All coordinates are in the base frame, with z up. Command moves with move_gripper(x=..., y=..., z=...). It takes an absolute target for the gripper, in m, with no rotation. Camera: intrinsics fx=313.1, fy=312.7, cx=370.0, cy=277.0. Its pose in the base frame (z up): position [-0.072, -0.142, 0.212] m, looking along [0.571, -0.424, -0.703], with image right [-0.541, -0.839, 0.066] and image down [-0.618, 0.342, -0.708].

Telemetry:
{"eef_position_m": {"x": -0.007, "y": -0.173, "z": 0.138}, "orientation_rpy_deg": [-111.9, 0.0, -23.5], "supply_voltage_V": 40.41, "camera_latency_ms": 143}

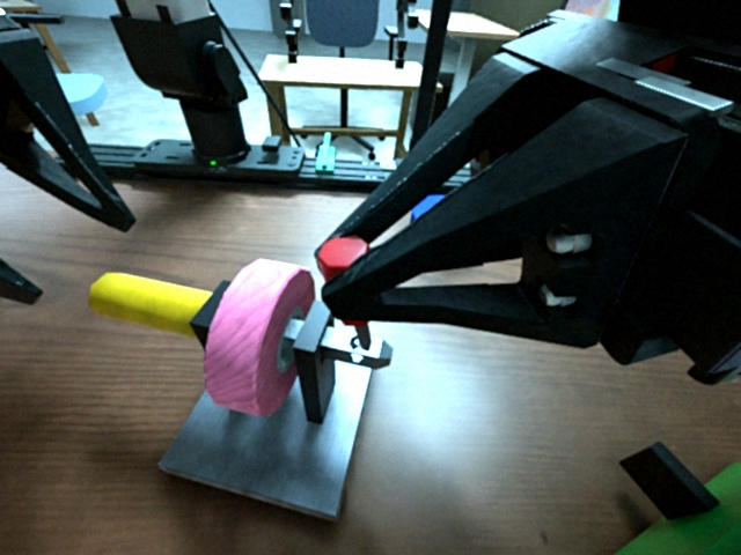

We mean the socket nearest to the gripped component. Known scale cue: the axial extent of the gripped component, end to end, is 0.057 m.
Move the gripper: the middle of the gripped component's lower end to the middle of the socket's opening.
move_gripper(x=0.002, y=-0.175, z=0.130)
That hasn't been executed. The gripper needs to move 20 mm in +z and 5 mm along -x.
move_gripper(x=-0.012, y=-0.173, z=0.158)
